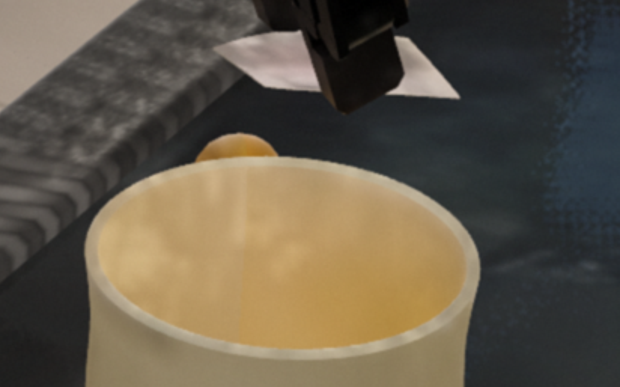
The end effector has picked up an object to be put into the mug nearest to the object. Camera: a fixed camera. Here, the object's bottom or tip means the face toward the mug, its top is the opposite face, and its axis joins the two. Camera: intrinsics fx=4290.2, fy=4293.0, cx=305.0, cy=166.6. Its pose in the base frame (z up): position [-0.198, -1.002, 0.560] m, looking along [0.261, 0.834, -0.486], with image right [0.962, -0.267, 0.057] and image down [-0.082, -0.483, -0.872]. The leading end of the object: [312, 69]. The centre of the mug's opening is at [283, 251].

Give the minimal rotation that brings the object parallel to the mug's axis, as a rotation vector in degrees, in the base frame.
[0, -16, 0]
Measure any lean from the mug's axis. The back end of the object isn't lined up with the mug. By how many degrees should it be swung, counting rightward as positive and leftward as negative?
-15°
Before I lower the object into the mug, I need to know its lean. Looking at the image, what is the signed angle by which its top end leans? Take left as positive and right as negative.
-15°
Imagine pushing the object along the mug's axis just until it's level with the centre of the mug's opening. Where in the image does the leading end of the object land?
[301, 246]
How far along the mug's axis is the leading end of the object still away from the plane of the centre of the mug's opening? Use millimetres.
46.9 mm
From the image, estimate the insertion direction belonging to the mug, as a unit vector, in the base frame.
[0.00, 0.00, -1.00]
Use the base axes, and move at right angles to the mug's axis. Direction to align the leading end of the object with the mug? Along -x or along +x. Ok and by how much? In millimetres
4.7 mm -x
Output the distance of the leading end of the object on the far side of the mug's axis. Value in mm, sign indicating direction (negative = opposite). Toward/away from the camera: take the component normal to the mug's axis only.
2.7
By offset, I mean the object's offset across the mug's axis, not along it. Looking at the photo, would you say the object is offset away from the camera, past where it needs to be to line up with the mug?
Yes
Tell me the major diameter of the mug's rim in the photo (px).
371
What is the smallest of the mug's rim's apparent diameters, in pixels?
186
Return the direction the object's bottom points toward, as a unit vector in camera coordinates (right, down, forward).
[-0.32, 0.86, 0.40]
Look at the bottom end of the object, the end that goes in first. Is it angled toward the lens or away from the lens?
toward
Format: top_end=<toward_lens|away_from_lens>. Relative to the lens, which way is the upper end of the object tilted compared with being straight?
top_end=away_from_lens
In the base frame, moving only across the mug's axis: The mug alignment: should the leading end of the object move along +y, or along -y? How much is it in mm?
1.3 mm -y
